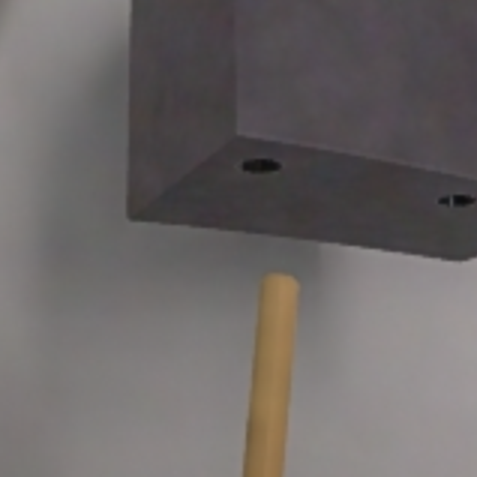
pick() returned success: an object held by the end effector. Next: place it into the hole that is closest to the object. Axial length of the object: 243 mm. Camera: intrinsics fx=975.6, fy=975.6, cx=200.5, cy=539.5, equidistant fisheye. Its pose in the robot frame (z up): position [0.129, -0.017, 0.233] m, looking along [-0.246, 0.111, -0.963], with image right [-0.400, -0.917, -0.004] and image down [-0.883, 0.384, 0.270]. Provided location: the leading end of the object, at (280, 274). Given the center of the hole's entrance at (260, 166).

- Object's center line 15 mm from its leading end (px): (270, 393)
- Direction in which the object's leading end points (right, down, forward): [0.08, -0.97, -0.24]
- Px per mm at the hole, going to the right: 7.5
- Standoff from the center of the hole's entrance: 17 mm
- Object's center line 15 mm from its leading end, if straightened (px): (281, 393)
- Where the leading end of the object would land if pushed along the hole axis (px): (278, 148)
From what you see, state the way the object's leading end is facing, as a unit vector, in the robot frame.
[0.88, -0.47, -0.03]
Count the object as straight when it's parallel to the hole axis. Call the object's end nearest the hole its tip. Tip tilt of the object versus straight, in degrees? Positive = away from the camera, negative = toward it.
-11°
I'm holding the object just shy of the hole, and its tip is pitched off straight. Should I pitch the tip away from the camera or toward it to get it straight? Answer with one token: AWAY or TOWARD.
AWAY
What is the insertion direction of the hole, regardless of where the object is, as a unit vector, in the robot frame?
[0.89, -0.39, -0.22]
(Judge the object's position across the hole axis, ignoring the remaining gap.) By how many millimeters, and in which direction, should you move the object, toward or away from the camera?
7 mm away from the camera
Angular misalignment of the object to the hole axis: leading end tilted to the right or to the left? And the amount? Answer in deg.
5° right
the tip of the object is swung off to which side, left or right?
right
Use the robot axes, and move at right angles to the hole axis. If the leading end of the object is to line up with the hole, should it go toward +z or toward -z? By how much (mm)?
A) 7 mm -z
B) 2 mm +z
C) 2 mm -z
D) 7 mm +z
A
